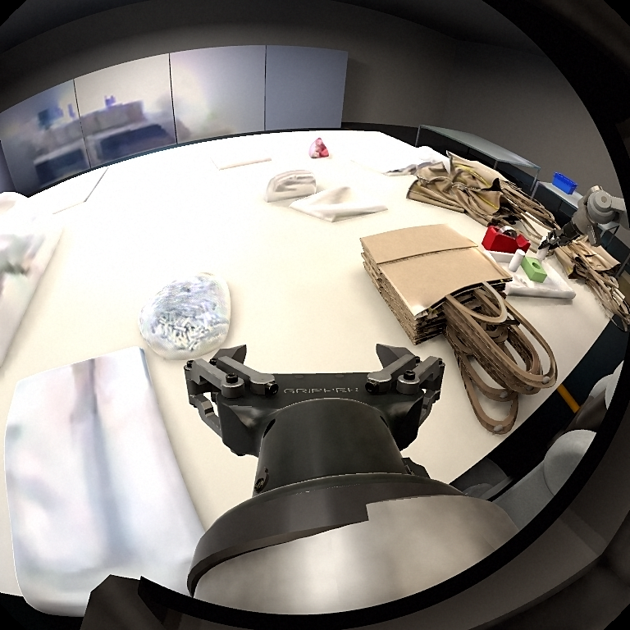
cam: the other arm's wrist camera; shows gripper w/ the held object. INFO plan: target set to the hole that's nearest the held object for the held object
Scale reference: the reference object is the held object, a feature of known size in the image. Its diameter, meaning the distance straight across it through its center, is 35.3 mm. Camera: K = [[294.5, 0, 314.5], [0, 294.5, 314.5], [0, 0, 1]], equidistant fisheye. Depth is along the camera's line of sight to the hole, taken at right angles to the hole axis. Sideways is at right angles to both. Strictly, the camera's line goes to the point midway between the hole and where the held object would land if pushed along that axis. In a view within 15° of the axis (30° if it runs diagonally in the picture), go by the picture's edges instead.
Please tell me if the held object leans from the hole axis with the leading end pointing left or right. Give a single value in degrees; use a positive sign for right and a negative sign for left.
8
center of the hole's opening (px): x=536, y=265
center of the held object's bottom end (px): x=540, y=257
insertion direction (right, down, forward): [-0.06, 0.68, 0.73]
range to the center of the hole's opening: 116.6 cm
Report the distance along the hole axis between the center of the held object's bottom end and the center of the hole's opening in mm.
Can't tell exactly at this size: roughly 0 to 73 mm. A closer look would help.
